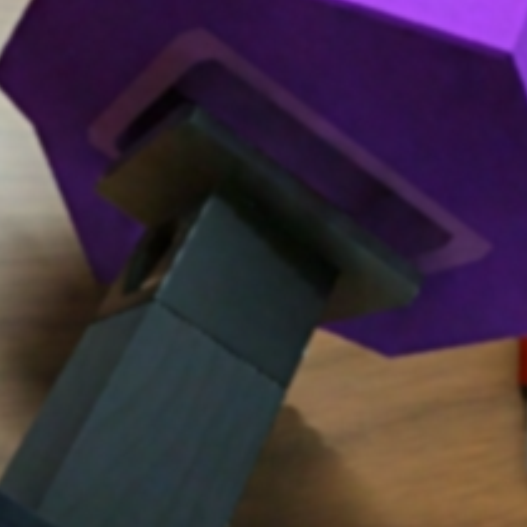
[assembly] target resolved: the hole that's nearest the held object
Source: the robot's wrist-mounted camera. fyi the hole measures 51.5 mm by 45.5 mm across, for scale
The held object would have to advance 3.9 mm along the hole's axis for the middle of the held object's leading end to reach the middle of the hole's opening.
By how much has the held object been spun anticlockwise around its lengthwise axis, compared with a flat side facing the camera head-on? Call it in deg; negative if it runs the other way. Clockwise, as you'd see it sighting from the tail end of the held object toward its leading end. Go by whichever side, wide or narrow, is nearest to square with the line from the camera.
-18
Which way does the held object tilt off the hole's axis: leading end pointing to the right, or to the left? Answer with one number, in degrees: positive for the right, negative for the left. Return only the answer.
0
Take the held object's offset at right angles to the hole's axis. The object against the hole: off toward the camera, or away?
away
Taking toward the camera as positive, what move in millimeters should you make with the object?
5.0 mm
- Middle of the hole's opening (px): (268, 188)
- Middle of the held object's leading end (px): (253, 216)
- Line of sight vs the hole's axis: 62°
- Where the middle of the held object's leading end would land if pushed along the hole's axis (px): (262, 199)
